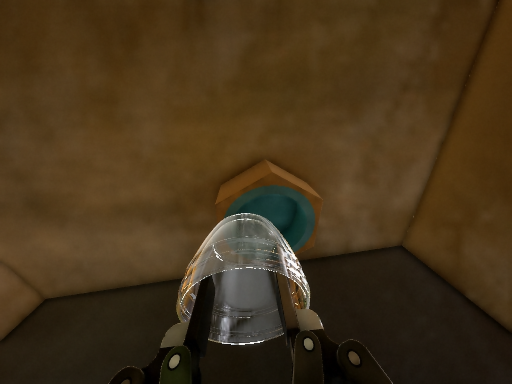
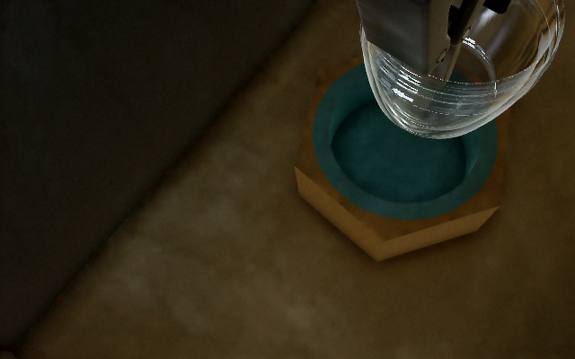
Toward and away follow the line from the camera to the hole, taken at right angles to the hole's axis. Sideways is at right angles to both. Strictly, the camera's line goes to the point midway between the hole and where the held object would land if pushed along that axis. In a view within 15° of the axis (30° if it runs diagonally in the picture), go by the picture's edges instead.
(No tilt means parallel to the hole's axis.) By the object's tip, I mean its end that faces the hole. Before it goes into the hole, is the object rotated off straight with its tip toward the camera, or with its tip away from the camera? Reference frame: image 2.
It's rotated with its tip toward the camera.
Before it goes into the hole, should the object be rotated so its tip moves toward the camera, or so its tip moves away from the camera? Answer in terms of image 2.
It should be rotated so its tip moves away from the camera.
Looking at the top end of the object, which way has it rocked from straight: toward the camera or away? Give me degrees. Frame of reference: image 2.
Away from the camera, 1.6°
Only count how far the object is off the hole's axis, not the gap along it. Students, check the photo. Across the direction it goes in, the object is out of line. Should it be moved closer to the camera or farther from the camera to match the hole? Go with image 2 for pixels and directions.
Closer
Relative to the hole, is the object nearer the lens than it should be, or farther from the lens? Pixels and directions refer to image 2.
Farther
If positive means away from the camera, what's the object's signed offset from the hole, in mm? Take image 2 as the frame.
+25.2 mm
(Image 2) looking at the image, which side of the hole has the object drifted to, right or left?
right
